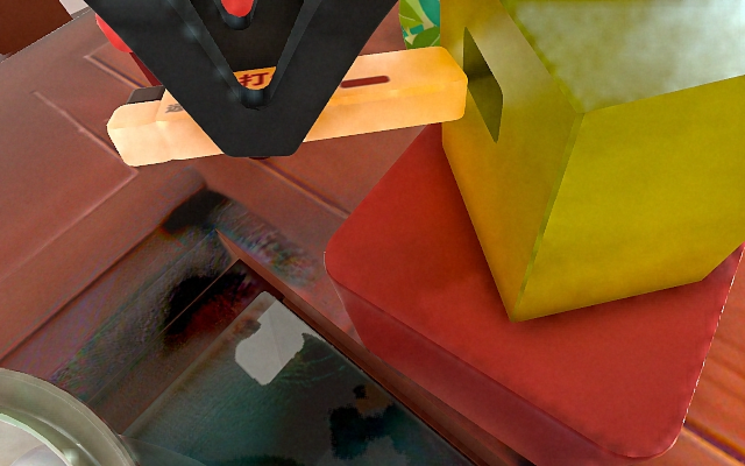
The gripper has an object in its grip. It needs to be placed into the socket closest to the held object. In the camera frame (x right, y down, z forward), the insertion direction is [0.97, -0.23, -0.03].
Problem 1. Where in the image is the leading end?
[455, 80]

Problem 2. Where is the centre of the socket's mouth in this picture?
[480, 84]

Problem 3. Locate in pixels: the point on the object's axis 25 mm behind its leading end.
[346, 95]

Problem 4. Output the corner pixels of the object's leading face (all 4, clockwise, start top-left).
[444, 43], [472, 77], [467, 120], [442, 82]

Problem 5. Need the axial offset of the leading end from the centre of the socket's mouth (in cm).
0.11

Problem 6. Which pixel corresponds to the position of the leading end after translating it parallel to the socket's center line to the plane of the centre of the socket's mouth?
[460, 79]

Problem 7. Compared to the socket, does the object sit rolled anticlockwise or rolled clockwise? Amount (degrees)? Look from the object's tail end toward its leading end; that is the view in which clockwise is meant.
11 deg anticlockwise

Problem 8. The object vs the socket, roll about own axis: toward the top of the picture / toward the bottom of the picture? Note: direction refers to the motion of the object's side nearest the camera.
Up

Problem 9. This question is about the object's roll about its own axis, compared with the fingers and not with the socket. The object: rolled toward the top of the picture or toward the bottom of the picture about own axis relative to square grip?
Up

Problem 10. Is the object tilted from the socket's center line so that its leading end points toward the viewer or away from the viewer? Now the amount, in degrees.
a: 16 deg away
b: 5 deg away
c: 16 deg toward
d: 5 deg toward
b

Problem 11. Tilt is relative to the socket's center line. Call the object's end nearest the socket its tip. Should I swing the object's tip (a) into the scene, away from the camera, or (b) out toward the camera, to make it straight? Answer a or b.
b

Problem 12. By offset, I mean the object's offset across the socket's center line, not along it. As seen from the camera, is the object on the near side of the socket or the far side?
far

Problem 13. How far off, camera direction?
14.9 mm too far from the camera.

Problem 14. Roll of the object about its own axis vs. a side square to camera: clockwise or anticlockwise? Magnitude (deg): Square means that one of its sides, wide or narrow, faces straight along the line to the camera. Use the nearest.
26 deg clockwise

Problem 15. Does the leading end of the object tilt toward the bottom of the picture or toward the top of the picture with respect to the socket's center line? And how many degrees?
5 deg down
